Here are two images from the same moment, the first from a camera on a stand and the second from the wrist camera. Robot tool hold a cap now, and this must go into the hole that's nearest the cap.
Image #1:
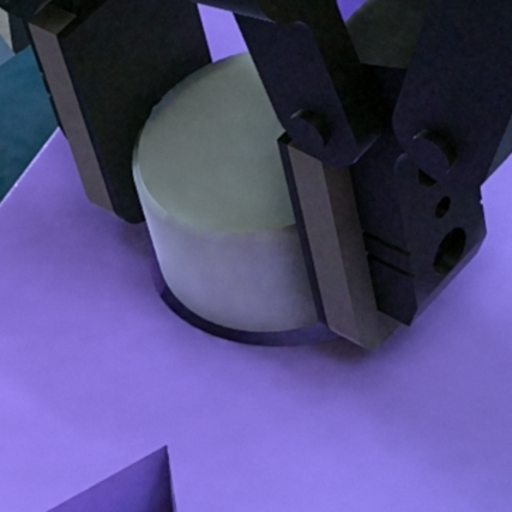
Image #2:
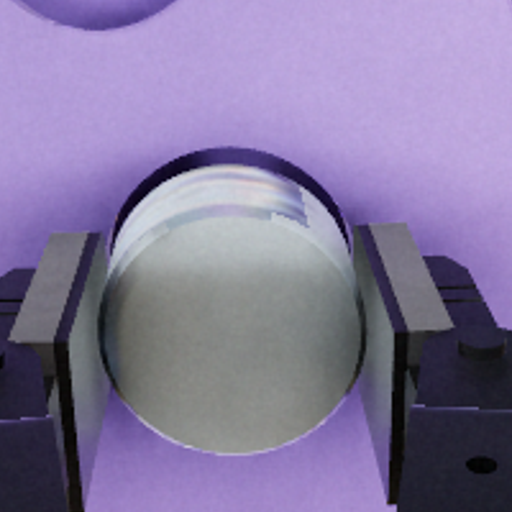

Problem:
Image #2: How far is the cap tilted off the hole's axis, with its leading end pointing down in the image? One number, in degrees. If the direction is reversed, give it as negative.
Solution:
-10.8

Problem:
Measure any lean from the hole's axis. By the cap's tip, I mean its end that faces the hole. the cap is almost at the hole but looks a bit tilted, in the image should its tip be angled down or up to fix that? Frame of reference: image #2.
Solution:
its tip should be angled down.

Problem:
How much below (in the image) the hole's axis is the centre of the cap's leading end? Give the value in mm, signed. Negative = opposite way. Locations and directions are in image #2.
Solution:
0.0

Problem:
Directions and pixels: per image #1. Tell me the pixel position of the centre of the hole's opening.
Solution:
[283, 252]

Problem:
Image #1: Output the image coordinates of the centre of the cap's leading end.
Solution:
[282, 230]

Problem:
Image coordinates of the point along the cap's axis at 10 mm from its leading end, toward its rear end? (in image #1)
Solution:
[270, 180]

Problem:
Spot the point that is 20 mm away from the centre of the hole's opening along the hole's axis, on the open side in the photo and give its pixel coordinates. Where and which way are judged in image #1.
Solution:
[278, 135]

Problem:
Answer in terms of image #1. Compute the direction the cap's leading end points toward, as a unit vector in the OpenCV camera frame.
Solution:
[0.24, 0.67, 0.70]

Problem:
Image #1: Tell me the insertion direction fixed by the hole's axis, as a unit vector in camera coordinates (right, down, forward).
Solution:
[0.11, 0.78, 0.62]

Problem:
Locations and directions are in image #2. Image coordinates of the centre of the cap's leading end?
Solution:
[231, 284]

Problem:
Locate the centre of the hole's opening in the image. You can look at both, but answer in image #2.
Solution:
[231, 278]

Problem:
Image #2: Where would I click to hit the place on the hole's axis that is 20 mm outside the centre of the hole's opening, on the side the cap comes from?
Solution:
[233, 311]

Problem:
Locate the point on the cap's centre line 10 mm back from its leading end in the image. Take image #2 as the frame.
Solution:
[232, 314]

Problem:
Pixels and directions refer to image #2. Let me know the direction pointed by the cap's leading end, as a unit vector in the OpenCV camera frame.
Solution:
[0.00, -0.27, 0.96]

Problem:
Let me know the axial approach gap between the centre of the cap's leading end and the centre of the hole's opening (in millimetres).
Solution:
3.8

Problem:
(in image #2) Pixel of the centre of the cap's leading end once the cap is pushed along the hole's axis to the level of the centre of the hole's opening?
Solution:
[230, 278]

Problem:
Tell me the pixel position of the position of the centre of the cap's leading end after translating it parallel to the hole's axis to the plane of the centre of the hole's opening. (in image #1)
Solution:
[283, 252]
